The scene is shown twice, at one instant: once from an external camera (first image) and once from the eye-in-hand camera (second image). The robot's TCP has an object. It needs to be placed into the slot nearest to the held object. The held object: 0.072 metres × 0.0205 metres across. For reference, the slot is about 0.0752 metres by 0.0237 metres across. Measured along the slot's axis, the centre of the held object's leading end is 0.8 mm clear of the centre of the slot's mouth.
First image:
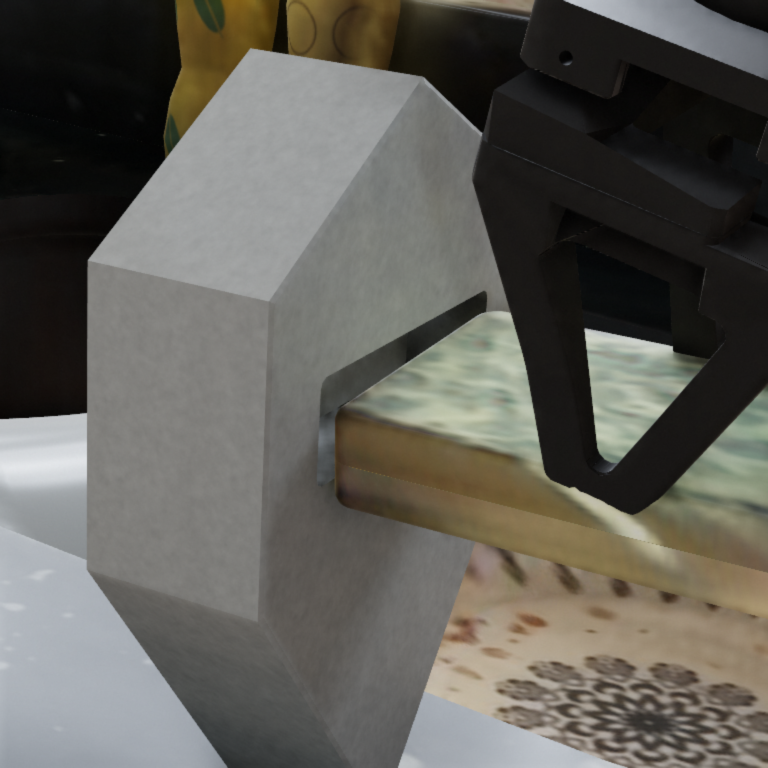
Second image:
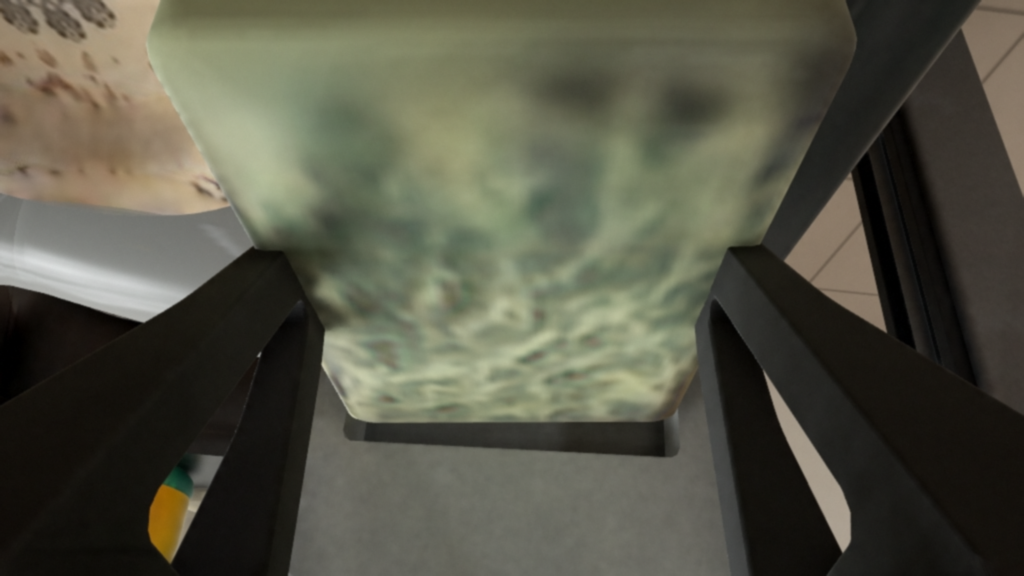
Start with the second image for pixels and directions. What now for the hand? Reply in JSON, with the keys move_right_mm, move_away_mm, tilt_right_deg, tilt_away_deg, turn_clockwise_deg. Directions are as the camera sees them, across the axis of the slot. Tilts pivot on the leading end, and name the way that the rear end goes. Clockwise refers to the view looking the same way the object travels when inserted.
{"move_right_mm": -0.3, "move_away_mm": -3.6, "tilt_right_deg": -1, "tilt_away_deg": 1, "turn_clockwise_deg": 3}
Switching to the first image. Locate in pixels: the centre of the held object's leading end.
[409, 399]
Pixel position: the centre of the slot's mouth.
[407, 383]
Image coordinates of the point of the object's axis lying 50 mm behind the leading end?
[623, 449]
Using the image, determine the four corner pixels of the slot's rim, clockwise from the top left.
[321, 380], [487, 288], [480, 385], [316, 490]
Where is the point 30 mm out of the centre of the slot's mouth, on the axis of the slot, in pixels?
[533, 413]
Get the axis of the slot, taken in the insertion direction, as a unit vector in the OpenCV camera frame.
[-0.88, -0.21, 0.44]
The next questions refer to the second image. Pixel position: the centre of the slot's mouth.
[512, 398]
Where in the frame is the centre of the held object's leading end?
[512, 382]
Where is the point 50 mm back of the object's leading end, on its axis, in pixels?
[508, 269]
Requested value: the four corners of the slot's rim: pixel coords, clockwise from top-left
[358, 345], [675, 359], [680, 458], [341, 440]
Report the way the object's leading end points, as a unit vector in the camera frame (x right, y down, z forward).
[0.01, 0.50, 0.87]
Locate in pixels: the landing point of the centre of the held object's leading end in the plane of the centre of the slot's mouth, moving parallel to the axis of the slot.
[512, 384]
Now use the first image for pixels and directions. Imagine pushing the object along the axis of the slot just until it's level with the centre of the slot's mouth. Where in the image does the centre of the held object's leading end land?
[406, 398]
